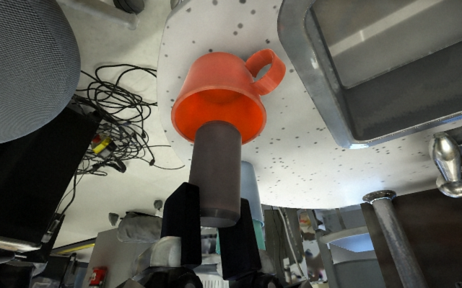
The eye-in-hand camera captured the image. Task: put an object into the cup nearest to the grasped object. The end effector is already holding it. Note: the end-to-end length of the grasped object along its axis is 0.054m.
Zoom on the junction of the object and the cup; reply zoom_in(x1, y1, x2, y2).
zoom_in(150, 20, 390, 260)
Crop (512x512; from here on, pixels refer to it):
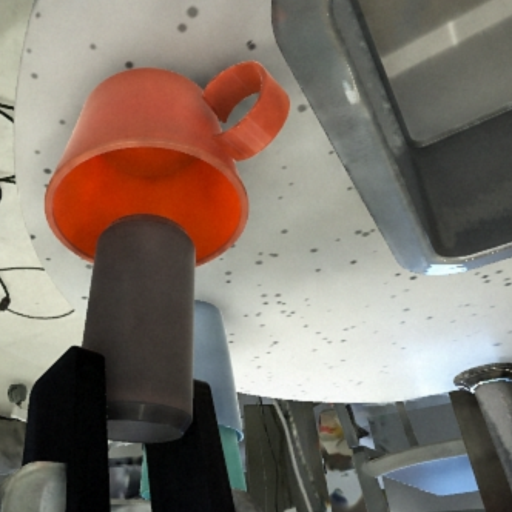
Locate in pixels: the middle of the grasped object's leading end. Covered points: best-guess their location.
(146, 238)
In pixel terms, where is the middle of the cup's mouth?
(147, 219)
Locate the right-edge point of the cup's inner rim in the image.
(240, 221)
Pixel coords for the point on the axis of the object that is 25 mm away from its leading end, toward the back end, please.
(140, 318)
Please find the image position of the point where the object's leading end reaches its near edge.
(147, 212)
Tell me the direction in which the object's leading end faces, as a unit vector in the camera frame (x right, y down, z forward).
[0.04, -0.86, 0.52]
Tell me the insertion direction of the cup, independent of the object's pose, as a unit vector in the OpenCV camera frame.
[-0.01, -0.82, 0.57]
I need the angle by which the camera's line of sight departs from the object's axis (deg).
56.1
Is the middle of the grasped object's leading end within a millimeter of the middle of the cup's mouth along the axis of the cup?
No
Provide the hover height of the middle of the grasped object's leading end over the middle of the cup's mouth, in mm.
5.1
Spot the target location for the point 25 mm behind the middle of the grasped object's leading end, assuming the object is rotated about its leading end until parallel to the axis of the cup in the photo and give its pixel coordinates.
(145, 315)
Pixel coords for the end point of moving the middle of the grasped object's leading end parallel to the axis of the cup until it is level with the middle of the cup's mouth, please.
(147, 224)
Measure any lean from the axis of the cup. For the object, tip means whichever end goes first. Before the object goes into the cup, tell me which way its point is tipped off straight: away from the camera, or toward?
Toward
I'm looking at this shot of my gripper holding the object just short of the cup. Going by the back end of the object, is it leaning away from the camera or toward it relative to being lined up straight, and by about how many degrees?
Away from the camera, 4.1°
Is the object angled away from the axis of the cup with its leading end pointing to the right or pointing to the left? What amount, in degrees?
2.7° right
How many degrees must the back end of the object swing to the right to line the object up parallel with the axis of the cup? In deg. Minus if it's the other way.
2.7
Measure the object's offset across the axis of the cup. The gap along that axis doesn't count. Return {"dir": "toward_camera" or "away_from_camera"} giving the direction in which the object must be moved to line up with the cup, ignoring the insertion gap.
{"dir": "toward_camera"}
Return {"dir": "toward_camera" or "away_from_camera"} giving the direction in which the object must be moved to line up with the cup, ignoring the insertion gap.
{"dir": "toward_camera"}
